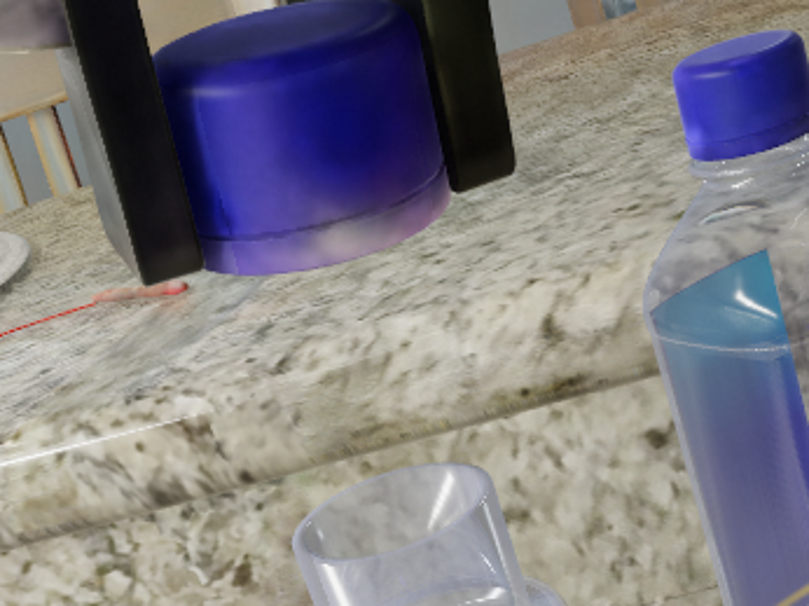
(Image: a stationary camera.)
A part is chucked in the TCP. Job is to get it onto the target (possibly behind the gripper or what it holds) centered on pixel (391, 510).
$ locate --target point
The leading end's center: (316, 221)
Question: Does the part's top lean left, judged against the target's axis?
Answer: no

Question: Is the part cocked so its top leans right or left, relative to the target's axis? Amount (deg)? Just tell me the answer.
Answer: right, 6°

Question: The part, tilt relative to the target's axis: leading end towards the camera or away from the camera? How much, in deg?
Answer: away, 7°

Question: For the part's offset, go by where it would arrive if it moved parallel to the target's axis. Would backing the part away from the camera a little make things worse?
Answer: Yes

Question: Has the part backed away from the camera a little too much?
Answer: Yes

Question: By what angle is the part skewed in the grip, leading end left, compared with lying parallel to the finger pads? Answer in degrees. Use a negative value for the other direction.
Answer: 0
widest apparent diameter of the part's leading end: 275 px
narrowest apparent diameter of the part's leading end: 89 px
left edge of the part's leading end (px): (181, 253)
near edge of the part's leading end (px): (331, 267)
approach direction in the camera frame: [0.31, 0.88, 0.36]
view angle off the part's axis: 72°
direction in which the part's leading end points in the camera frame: [0.19, 0.86, 0.47]
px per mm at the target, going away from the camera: 3.2

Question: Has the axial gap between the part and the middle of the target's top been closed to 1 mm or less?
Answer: no
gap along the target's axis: 36 mm
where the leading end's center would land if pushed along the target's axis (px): (412, 497)
